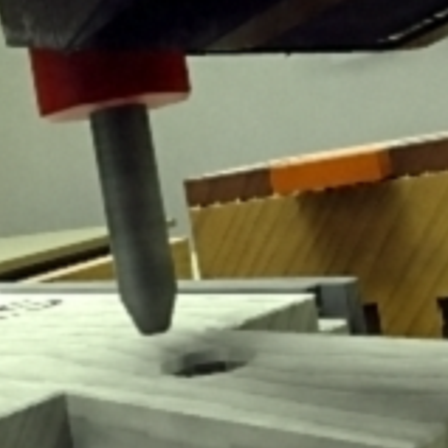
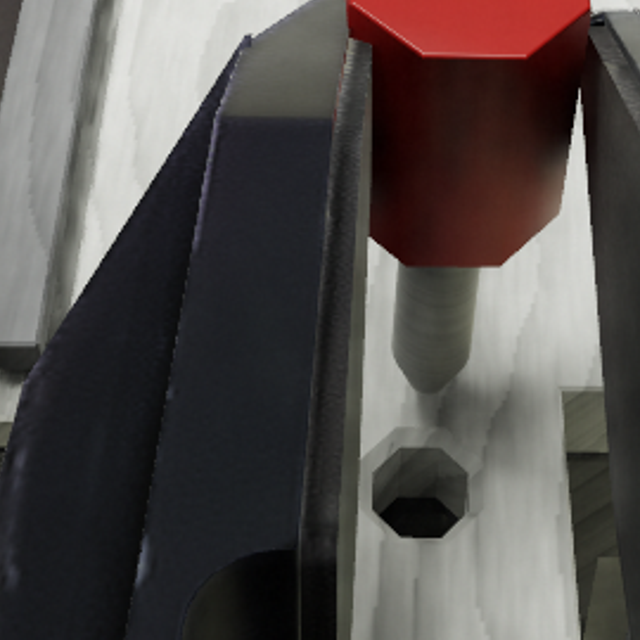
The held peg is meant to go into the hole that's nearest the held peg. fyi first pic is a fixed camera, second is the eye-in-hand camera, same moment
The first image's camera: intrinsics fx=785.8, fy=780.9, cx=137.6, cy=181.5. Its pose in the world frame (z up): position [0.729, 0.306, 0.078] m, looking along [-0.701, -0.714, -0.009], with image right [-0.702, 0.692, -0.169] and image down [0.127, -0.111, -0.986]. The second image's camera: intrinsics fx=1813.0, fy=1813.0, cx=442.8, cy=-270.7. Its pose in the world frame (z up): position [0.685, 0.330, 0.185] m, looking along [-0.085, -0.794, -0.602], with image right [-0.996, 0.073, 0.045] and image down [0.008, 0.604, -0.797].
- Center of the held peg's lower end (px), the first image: [155, 333]
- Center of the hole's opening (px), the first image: [208, 361]
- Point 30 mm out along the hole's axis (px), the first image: [154, 45]
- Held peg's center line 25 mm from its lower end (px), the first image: [114, 89]
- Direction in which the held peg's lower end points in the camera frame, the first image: [0.17, 0.99, -0.02]
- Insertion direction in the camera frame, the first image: [0.17, 0.99, 0.01]
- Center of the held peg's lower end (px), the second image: [427, 378]
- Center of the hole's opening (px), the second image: [421, 484]
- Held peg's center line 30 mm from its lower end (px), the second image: [454, 110]
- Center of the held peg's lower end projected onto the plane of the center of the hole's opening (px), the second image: [426, 395]
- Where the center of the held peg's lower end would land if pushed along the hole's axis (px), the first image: [159, 355]
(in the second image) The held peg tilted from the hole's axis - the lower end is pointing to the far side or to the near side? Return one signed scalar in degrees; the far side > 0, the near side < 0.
-1
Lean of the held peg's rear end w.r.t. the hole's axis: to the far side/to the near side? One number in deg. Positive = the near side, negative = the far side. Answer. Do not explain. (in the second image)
-1
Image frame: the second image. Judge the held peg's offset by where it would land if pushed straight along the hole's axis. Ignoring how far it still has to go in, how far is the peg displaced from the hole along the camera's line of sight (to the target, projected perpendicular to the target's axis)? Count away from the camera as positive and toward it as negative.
+7.3 mm
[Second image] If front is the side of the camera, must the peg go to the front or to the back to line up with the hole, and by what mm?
To the front, 7.3 mm.
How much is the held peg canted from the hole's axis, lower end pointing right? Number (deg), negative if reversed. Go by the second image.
-1
